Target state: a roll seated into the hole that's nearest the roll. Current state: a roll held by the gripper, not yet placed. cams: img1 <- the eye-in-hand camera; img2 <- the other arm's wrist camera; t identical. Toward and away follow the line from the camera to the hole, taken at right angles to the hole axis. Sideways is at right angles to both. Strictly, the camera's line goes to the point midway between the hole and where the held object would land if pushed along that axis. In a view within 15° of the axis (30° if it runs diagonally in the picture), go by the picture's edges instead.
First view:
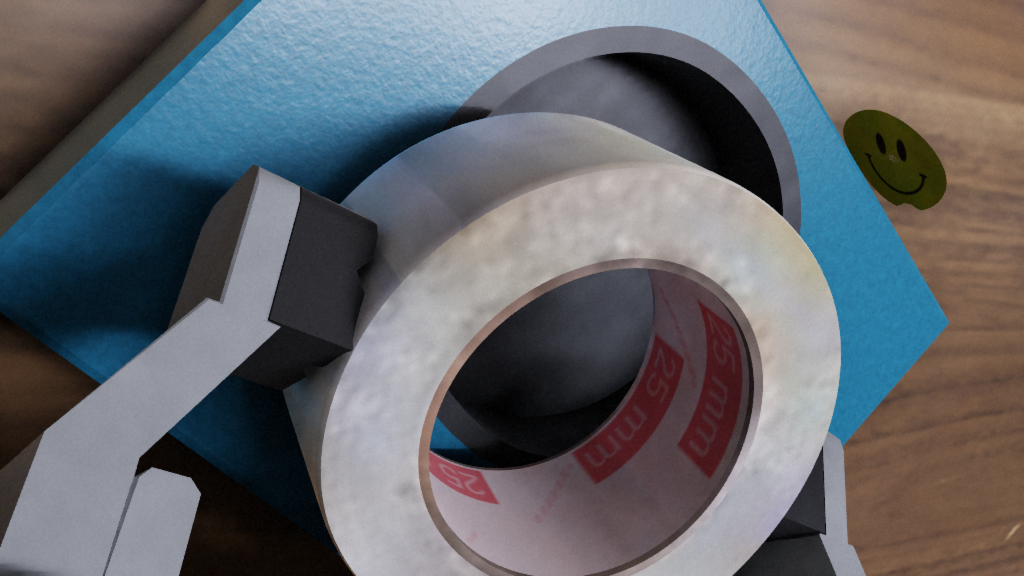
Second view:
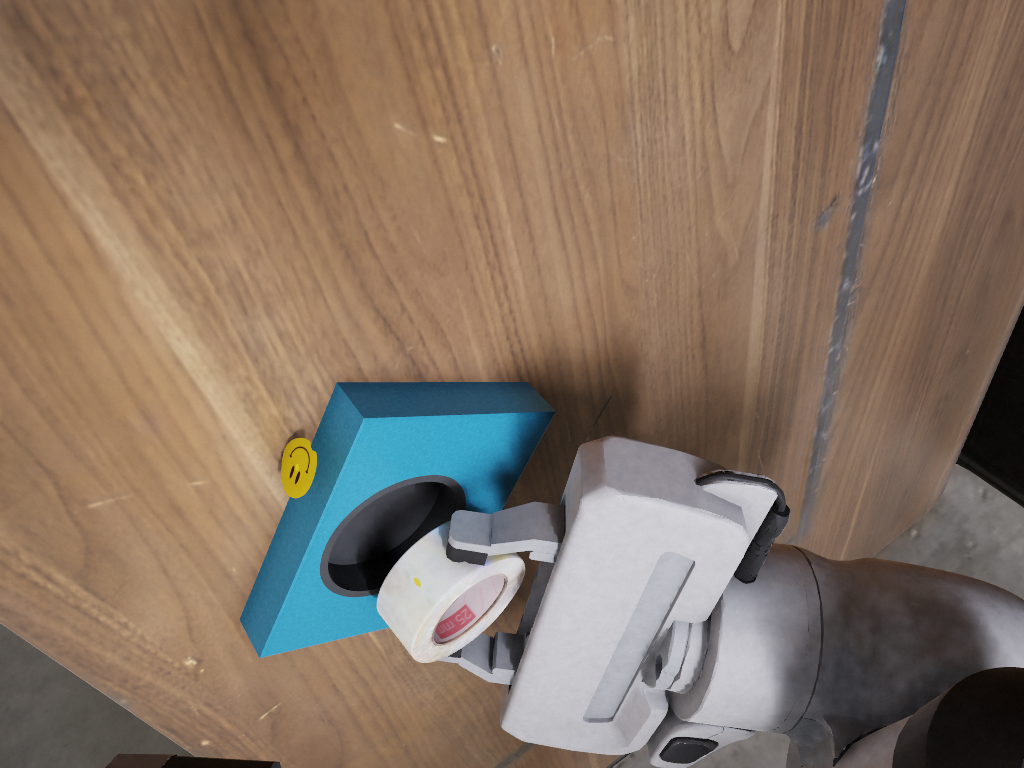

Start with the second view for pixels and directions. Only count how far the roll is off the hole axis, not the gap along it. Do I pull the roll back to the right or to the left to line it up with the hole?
left

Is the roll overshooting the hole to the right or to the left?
right

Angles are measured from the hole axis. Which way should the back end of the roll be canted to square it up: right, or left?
It should be canted left.

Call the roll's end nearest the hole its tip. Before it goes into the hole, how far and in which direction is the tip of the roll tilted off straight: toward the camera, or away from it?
5° toward the camera

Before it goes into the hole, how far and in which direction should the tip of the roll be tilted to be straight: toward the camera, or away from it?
5° away from the camera

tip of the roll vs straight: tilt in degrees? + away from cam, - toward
-5°

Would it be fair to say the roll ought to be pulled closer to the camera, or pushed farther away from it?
pulled

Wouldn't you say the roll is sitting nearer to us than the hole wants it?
No

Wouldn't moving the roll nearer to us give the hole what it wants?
Yes
